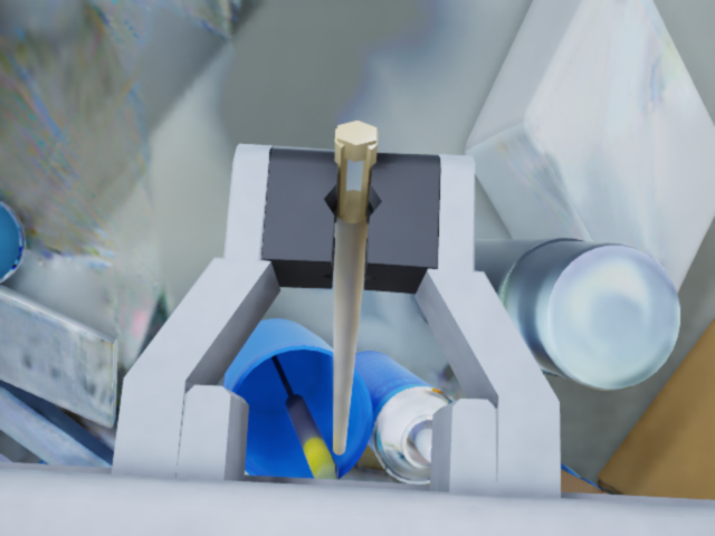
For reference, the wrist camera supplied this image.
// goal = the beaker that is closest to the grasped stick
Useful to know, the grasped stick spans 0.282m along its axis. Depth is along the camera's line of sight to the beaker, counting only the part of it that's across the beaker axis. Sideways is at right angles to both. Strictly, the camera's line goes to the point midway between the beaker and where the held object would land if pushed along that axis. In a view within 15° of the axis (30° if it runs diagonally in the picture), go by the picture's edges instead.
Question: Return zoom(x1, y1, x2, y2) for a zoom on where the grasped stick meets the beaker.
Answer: zoom(160, 186, 510, 536)
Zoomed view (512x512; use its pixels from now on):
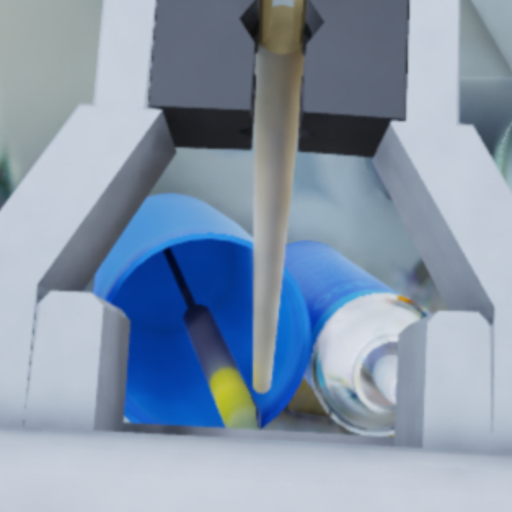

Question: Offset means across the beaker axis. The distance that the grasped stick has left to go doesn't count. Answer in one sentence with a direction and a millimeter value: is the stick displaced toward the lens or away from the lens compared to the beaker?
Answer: It is displaced 15.9 mm away from the lens.

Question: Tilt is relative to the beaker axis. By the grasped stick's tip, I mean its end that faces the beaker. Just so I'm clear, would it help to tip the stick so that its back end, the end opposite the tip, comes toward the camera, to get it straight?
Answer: No

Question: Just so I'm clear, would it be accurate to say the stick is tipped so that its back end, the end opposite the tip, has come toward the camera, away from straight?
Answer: Yes

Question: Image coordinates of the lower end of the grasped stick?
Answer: (261, 384)

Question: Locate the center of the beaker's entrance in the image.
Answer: (205, 340)

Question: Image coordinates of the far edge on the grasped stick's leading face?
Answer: (266, 392)

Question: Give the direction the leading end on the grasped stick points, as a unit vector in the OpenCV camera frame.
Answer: [-0.03, 0.37, 0.93]

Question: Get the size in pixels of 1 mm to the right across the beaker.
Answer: 3.0

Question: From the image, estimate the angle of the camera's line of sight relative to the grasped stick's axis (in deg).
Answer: 8.3°

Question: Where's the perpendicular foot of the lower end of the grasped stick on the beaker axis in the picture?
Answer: (213, 357)

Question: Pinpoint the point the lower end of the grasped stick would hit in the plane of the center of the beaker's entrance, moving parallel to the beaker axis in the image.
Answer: (251, 366)

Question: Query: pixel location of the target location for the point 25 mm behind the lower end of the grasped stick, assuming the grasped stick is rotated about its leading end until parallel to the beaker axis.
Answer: (275, 406)
